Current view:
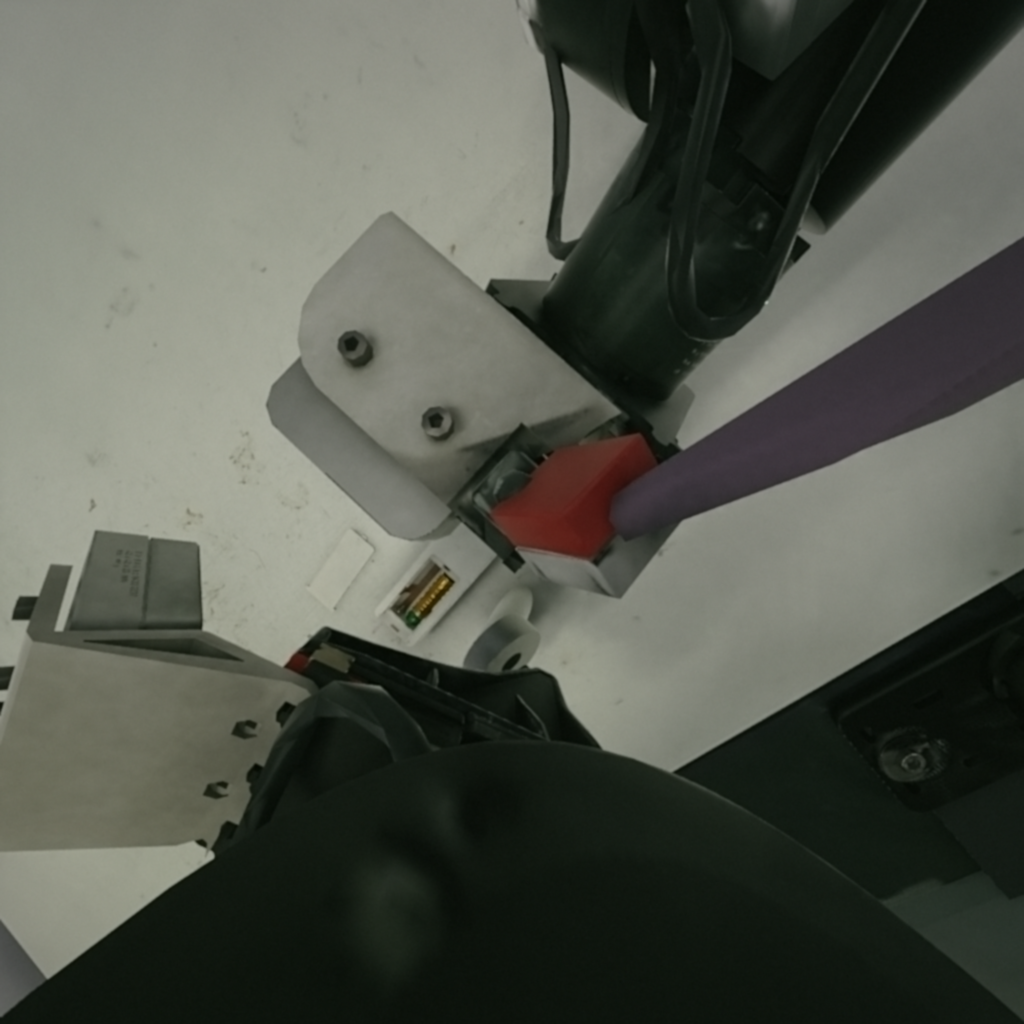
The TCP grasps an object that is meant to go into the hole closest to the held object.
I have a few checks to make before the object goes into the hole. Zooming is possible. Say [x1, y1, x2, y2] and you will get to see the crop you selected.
[450, 600, 550, 700]
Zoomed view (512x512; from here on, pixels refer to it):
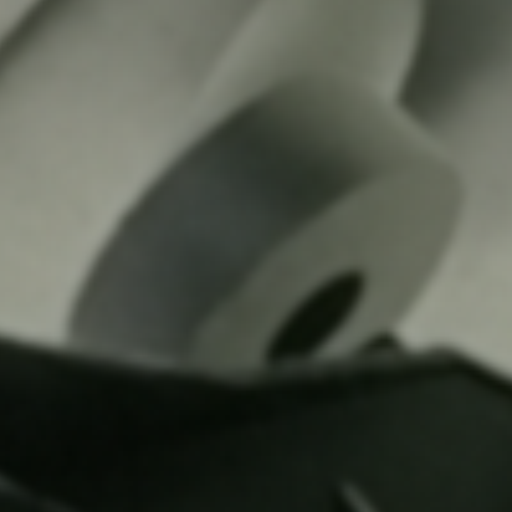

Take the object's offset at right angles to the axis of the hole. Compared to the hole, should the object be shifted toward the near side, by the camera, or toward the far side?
Toward the far side, 9.0 mm.
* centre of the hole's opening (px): [314, 322]
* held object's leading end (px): [350, 358]
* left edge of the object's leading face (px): [315, 395]
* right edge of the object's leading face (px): [385, 322]
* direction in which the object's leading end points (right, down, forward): [-0.66, -0.52, 0.54]
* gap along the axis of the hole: 0.0084 m
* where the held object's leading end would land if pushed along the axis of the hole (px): [296, 297]
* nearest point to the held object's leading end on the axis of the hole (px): [367, 382]
